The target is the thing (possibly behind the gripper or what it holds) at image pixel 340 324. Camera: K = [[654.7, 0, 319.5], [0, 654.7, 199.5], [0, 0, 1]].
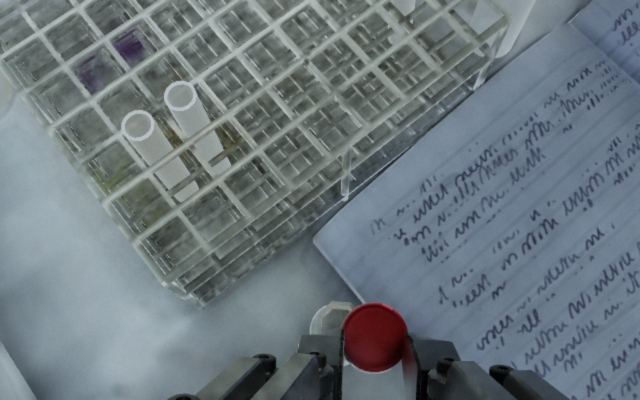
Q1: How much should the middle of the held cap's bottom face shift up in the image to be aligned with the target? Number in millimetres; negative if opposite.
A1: 6.4

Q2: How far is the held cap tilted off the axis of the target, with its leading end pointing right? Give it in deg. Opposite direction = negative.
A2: 2

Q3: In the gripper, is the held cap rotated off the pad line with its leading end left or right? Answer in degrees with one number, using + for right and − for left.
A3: 1

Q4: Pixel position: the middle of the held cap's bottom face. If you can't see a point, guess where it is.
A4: (372, 340)

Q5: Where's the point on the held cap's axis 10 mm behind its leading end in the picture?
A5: (373, 337)

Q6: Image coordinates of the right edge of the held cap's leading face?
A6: (405, 340)

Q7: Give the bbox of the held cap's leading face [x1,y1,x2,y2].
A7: [340, 307, 405, 374]

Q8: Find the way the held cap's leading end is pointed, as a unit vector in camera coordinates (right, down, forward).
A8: [0.05, 0.30, 0.95]

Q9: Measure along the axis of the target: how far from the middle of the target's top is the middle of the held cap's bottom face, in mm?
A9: Unclear when looking along the axis: about 0 to 14 mm. A side view would help.

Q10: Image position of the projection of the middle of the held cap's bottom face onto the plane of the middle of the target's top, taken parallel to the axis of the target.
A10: (371, 342)

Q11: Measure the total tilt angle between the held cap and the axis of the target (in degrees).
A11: 2 degrees
